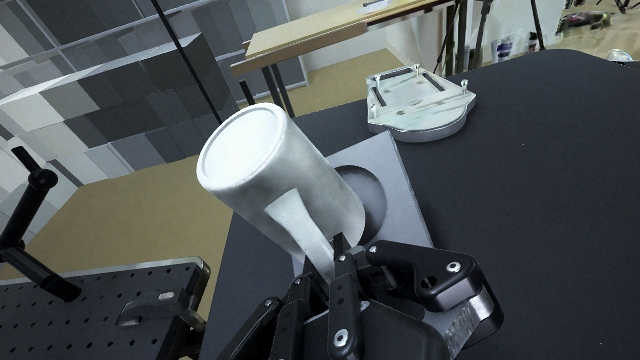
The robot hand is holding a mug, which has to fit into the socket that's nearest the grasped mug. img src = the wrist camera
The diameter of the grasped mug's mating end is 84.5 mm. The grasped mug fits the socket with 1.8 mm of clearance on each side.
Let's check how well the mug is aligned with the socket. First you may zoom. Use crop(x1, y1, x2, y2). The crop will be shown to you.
crop(180, 80, 410, 310)
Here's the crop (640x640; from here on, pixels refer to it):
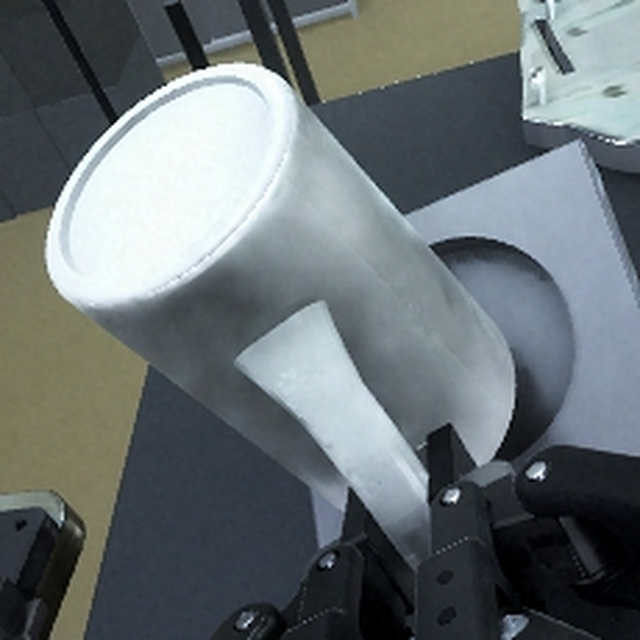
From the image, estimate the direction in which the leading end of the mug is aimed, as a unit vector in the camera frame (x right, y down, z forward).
[0.44, 0.52, 0.73]
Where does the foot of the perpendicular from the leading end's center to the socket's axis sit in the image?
(441, 344)
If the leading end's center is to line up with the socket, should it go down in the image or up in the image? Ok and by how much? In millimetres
up, 23.1 mm
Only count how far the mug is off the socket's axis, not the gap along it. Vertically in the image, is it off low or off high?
Low
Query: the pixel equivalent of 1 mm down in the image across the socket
2.8
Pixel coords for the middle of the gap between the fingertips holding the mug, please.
(422, 478)
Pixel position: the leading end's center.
(400, 398)
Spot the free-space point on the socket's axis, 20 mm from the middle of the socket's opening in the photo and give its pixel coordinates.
(429, 337)
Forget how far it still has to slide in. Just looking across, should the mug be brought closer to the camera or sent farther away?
closer
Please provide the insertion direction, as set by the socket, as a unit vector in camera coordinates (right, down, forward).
[0.46, 0.31, 0.83]
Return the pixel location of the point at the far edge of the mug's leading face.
(319, 358)
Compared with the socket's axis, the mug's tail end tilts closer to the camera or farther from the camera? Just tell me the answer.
farther
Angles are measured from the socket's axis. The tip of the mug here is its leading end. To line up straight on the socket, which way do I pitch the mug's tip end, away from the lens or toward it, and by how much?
Away from the lens, 6.0°
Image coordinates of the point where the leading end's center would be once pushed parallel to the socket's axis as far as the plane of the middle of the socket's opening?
(413, 404)
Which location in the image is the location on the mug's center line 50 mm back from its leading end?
(329, 331)
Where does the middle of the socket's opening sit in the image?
(453, 351)
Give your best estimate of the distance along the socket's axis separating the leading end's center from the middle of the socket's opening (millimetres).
10.5 mm
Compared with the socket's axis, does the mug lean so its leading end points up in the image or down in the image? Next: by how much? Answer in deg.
down, 12.1°
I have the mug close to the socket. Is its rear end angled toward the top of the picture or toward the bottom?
Top
